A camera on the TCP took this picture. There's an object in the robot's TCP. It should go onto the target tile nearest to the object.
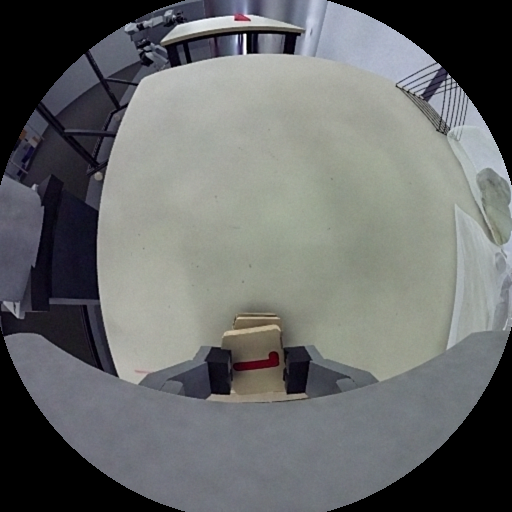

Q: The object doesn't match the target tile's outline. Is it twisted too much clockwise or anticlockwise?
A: anticlockwise

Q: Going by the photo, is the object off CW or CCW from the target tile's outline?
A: It's off 9.3° CCW.

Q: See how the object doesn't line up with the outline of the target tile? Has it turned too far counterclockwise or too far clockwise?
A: counterclockwise

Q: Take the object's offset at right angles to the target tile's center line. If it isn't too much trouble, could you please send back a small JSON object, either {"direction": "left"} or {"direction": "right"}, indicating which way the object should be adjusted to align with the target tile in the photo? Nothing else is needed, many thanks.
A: {"direction": "right"}

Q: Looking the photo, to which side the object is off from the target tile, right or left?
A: Left

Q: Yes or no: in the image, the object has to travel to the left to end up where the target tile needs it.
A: No

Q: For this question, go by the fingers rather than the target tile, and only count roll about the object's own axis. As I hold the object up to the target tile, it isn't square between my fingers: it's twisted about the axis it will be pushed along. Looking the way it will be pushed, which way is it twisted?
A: Counterclockwise

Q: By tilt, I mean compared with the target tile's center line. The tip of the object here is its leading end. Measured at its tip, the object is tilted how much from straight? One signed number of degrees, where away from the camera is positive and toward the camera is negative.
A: -9.8°

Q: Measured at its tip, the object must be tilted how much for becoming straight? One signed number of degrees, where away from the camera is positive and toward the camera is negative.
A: +9.8°

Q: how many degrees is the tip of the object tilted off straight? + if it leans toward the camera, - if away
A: +9.8°

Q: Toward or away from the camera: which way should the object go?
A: Toward the camera

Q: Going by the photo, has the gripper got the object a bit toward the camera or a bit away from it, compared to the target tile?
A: A bit away from the camera, 1.6 mm.
